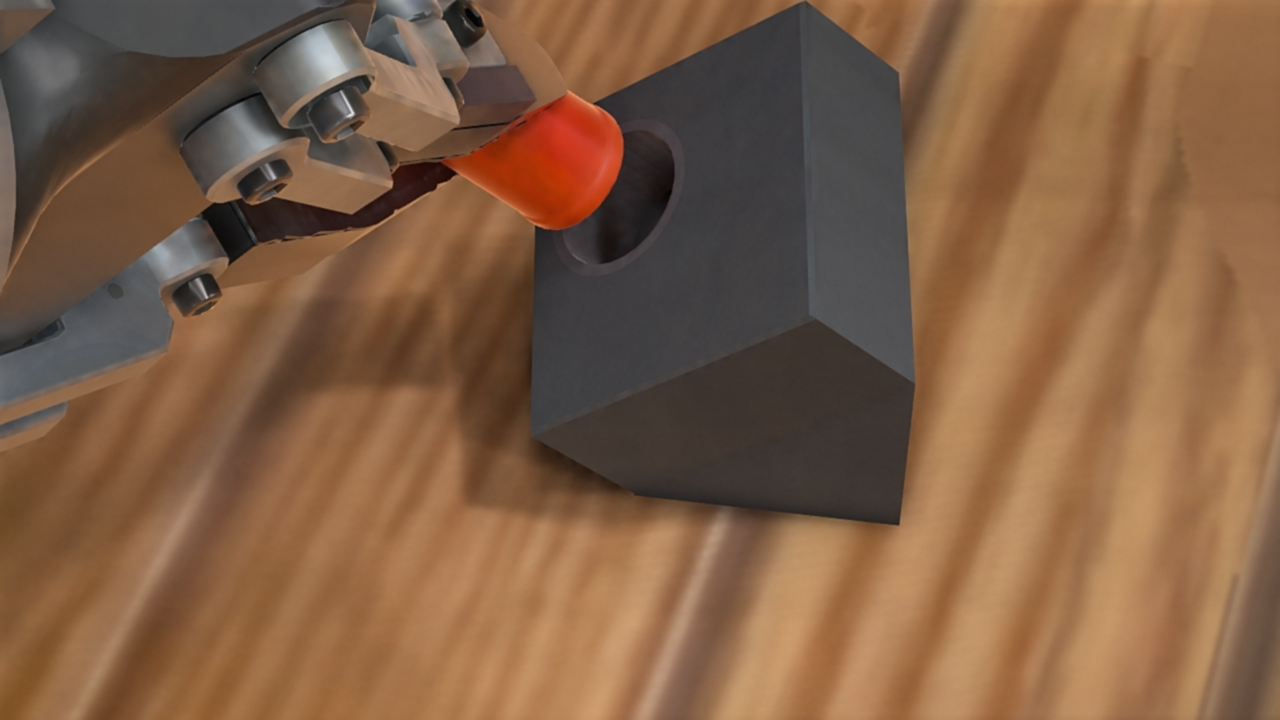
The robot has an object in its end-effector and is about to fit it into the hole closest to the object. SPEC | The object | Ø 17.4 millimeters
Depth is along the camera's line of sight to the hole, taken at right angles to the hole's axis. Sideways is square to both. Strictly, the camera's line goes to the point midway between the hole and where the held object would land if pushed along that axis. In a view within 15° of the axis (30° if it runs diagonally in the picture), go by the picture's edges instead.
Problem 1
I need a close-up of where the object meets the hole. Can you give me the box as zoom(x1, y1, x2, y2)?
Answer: zoom(470, 60, 730, 320)
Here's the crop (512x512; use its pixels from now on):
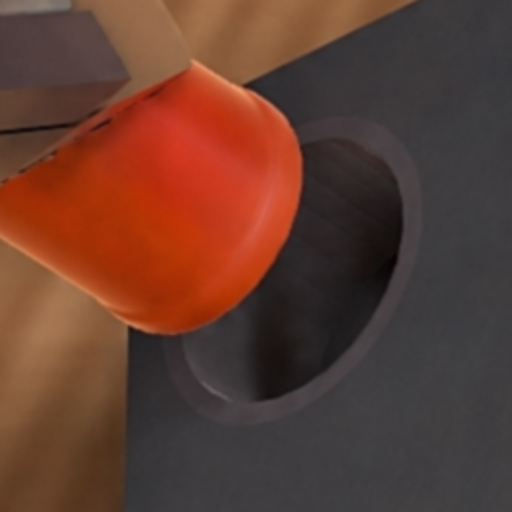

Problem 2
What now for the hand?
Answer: It's lined up and straight, so slide it straight in.
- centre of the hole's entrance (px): [290, 269]
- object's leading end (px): [204, 216]
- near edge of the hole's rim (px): [369, 321]
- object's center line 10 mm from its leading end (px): [105, 154]
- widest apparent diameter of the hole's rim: 290 px
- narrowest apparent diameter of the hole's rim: 184 px
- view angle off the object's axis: 50 degrees
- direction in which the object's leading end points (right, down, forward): [0.63, 0.37, 0.68]

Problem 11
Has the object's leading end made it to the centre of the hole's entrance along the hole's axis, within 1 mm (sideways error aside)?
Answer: no
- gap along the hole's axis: 9 mm
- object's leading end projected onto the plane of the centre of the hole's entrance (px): [287, 271]
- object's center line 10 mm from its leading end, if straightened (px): [104, 151]
